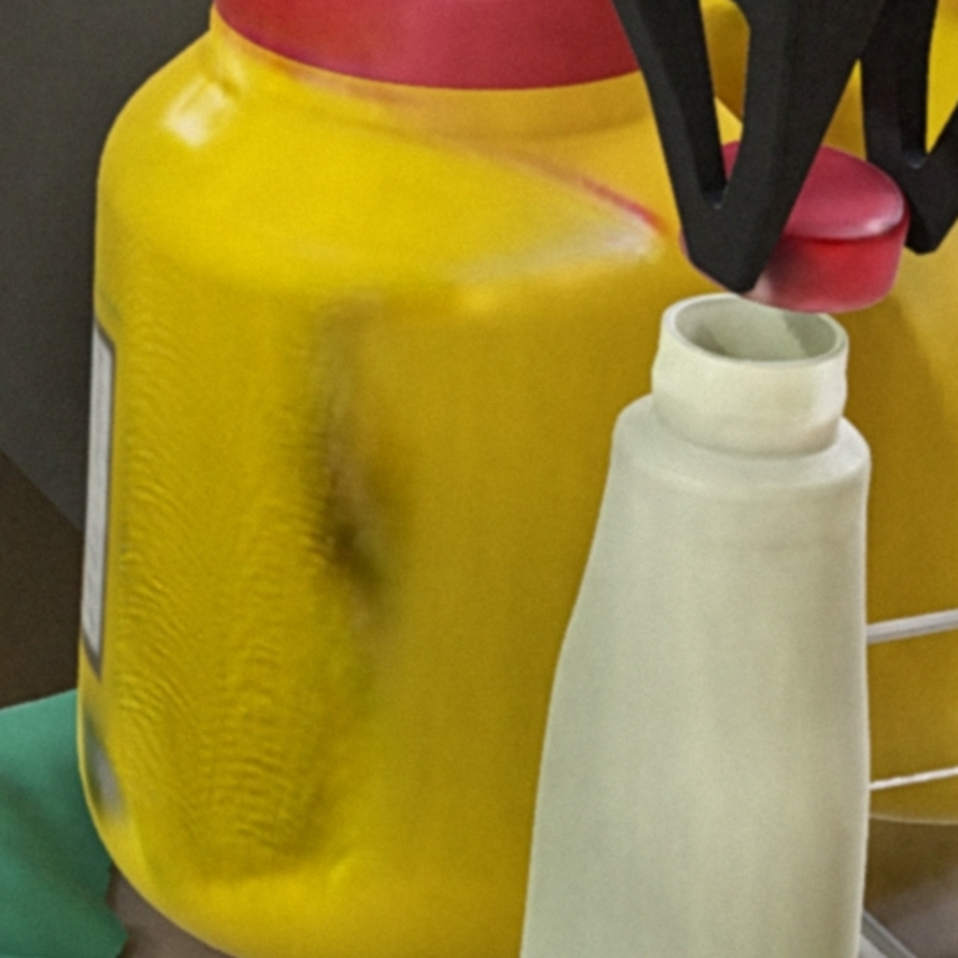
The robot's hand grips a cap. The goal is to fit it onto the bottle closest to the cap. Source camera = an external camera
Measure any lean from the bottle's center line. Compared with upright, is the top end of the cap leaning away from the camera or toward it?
toward
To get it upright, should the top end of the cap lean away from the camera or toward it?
away
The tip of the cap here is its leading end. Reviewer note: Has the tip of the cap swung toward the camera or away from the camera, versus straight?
The tip has swung 7° away from the camera.
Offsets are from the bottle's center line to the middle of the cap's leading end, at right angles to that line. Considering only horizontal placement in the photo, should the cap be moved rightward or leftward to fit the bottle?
It should be moved leftward.
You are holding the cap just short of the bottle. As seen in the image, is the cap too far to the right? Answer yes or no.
Yes
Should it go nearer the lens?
No
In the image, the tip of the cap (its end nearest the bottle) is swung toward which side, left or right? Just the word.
left
